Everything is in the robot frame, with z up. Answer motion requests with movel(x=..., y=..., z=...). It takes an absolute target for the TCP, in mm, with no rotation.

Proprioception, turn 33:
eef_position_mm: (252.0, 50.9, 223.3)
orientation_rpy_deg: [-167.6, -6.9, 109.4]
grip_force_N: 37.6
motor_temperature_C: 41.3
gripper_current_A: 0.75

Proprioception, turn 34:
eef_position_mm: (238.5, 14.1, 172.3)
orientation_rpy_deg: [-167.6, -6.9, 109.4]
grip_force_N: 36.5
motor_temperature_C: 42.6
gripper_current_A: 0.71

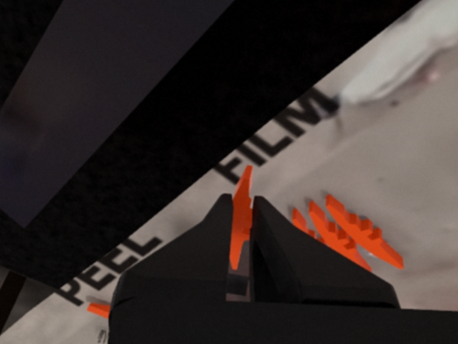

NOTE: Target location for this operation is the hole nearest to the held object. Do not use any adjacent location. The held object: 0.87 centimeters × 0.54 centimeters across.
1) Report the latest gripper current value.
0.71 A
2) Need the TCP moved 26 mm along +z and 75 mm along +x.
movel(x=313.5, y=14.1, z=198.3)
